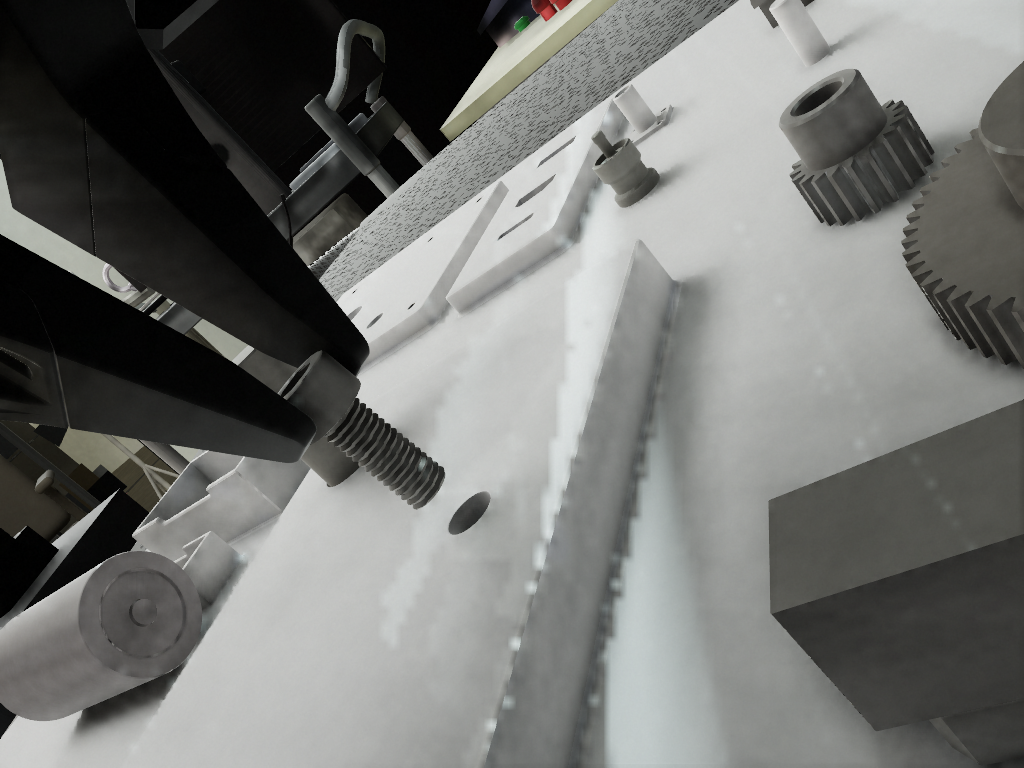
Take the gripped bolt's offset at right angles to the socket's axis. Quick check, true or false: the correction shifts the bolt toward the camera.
True
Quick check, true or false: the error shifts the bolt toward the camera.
False
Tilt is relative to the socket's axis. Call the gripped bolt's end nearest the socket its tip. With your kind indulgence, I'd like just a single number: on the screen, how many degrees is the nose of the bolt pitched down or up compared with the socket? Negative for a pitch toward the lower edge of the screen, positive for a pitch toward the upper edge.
+5°
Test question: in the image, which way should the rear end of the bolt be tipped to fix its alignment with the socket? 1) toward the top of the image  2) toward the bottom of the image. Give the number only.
1
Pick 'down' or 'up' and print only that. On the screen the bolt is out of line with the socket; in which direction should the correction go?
up
